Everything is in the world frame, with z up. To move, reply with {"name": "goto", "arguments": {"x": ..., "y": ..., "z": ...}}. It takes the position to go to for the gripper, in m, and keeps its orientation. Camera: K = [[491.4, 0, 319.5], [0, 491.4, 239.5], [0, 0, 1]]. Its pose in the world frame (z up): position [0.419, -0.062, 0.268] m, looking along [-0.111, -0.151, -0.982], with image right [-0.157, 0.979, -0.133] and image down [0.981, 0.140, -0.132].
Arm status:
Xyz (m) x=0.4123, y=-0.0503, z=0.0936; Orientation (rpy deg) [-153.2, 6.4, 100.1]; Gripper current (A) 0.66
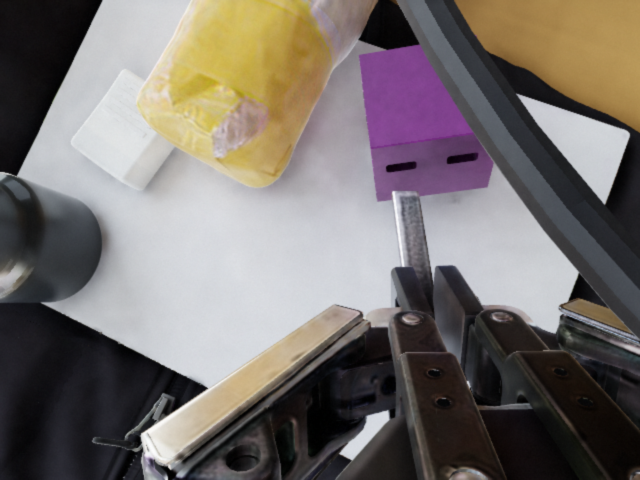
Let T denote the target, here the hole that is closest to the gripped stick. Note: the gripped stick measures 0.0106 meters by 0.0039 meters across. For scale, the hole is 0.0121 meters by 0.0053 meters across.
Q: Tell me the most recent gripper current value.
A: 0.66 A
